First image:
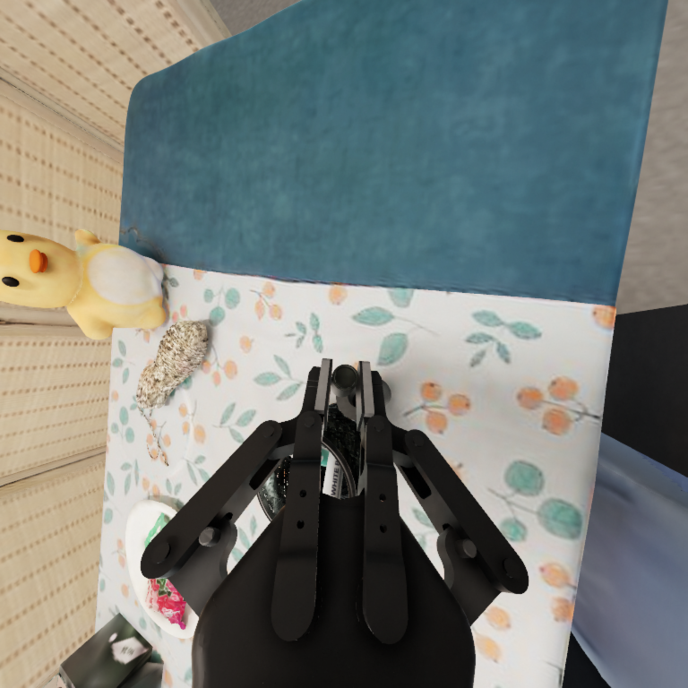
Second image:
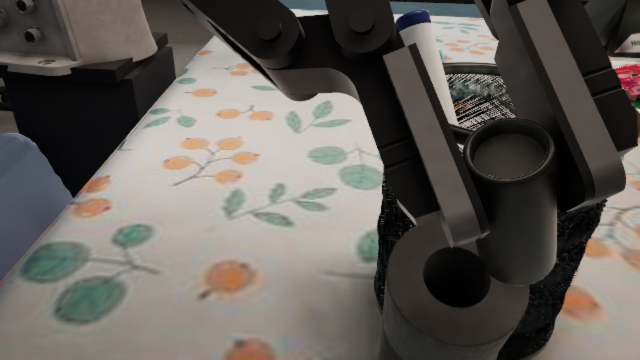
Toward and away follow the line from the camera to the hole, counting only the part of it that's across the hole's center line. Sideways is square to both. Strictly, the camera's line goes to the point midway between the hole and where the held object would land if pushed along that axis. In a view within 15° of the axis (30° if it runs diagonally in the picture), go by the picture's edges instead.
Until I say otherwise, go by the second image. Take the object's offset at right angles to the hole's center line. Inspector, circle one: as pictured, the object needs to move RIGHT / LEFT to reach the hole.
Left
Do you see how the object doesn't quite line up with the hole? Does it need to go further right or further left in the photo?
It needs to go further left.
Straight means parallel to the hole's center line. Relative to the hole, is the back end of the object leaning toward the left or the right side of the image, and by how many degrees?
Toward the left side, 14 degrees
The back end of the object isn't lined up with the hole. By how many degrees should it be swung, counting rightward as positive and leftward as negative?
+14°
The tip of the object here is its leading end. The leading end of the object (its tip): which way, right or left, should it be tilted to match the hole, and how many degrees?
Left, 14°
